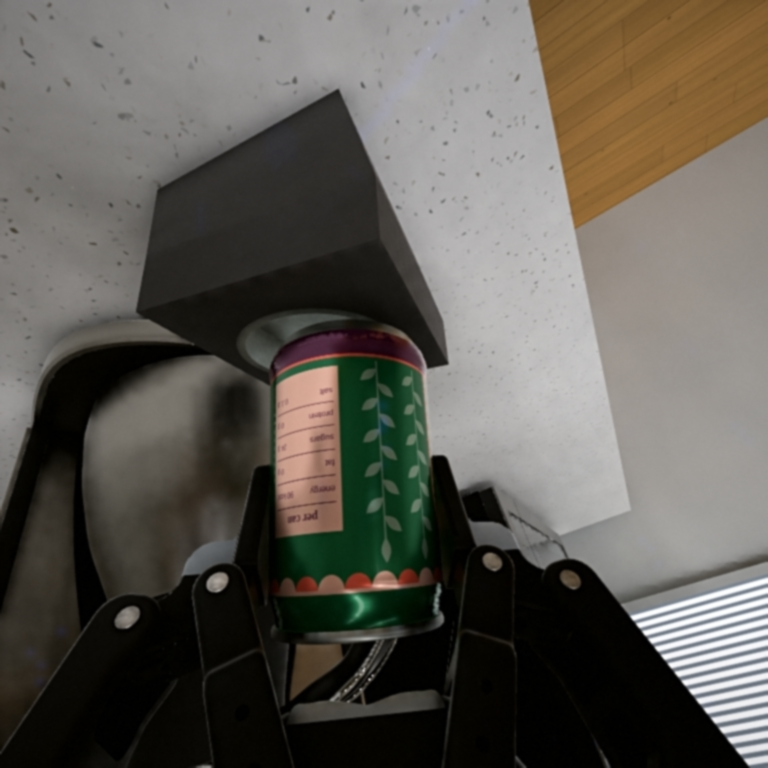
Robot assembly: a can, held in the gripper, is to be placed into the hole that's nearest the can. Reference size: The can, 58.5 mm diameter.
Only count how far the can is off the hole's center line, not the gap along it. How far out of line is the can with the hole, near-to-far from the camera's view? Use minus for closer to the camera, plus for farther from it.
-18.5 mm

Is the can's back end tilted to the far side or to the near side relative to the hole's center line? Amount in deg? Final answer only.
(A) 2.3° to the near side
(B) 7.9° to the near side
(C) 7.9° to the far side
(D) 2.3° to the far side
A

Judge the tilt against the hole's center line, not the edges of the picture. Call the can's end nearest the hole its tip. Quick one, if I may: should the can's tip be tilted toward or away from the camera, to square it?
Toward

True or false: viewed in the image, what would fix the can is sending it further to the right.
False

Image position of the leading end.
[348, 354]

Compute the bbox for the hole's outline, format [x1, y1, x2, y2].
[245, 313, 389, 377]

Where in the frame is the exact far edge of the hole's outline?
[321, 377]

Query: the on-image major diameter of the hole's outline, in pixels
143 px

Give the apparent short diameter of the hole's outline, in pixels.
64 px

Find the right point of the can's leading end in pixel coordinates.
[414, 354]

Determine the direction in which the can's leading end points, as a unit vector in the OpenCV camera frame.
[-0.07, -0.91, 0.40]

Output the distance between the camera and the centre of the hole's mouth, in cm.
18.1 cm

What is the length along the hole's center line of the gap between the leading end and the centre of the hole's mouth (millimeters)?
11.0 mm
